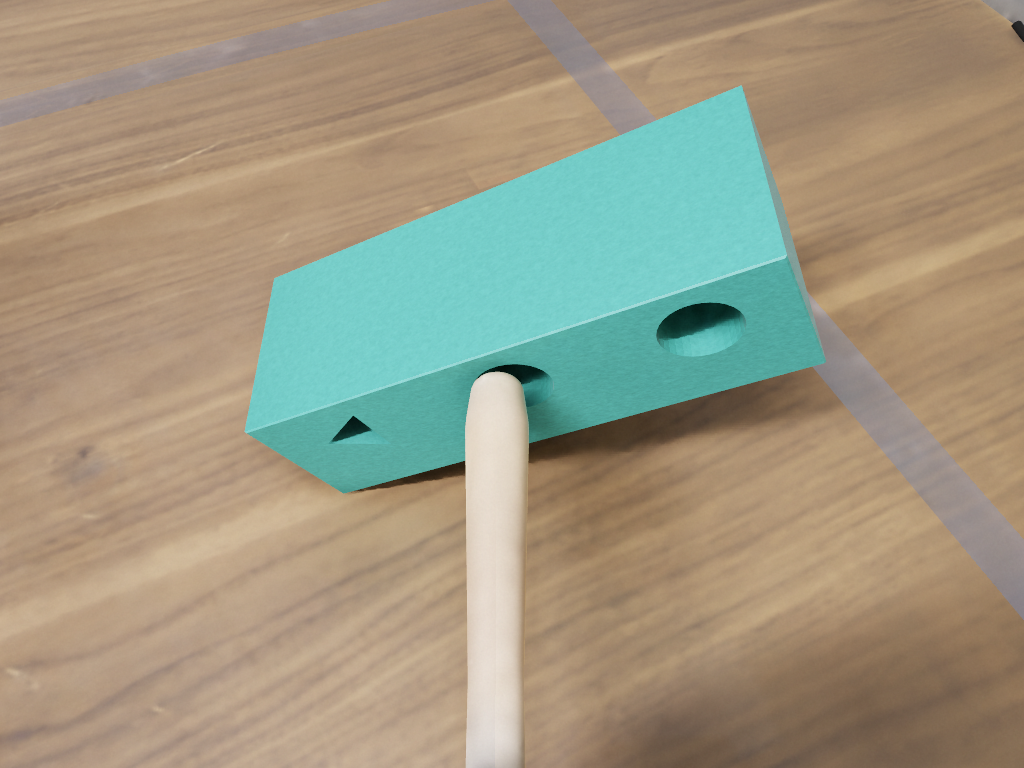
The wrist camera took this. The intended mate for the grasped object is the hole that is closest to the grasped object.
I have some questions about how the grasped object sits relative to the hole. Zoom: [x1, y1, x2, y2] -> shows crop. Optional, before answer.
[350, 200, 710, 560]
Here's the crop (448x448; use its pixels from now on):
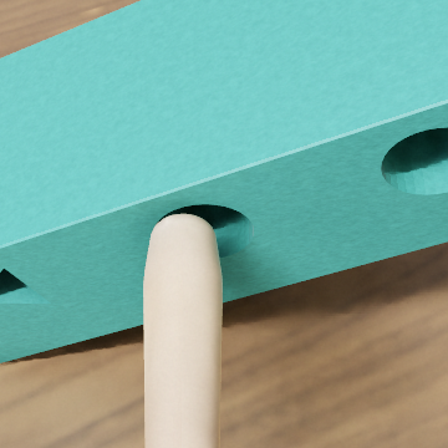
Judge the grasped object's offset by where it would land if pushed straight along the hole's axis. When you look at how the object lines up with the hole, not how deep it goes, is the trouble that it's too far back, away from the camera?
No
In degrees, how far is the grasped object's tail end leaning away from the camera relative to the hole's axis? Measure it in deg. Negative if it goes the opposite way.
-3
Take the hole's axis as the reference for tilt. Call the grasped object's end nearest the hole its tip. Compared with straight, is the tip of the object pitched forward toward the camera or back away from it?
The tip is pitched back away from the camera.
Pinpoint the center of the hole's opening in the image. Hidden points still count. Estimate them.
[204, 233]
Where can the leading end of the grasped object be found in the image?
[183, 226]
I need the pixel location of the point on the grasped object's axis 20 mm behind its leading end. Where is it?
[182, 304]
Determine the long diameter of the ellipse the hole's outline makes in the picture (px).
100
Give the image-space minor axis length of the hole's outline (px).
55
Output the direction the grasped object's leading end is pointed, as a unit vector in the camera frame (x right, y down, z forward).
[-0.01, -0.80, 0.60]
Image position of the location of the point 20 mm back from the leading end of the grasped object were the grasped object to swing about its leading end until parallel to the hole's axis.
[183, 306]
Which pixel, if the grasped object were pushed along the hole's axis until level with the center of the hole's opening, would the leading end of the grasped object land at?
[183, 219]
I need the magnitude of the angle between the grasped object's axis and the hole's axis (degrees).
3
